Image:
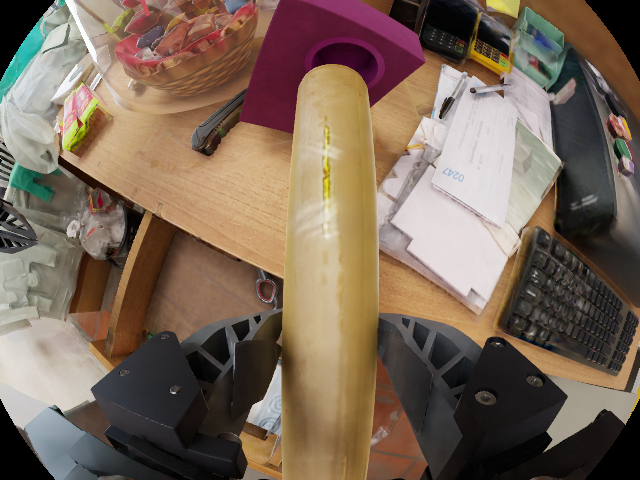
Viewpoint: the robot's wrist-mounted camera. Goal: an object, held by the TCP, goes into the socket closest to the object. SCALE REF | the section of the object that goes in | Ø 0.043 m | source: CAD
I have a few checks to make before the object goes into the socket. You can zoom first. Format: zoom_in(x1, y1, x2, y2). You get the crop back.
zoom_in(180, 10, 540, 370)
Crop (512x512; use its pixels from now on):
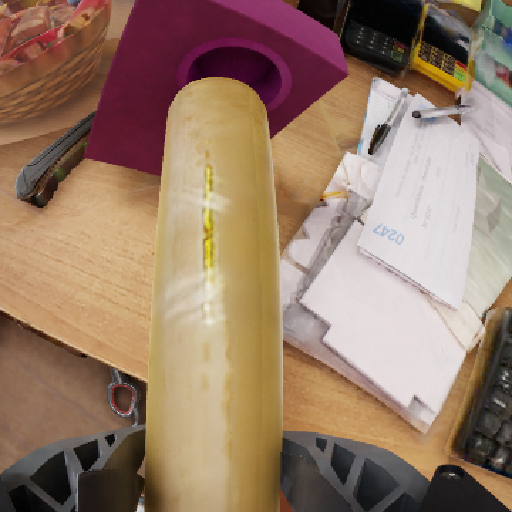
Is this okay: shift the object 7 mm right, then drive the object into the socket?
Not yet. Swing the object's back end 3 deg left and 3 deg away from the camera, pivoting on its leading end. Then make that move, and slide it straight in.
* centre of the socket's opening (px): (234, 82)
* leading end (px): (217, 111)
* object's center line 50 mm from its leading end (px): (217, 202)
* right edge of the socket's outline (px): (281, 87)
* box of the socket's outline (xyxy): [186, 46, 281, 112]
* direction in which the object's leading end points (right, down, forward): [0.03, -0.98, 0.20]
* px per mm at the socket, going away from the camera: 1.5
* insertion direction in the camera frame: [0.08, -0.99, 0.15]
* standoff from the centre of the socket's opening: 22 mm
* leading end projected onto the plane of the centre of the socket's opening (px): (219, 80)
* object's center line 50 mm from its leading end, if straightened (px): (210, 205)
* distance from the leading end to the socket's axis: 7 mm
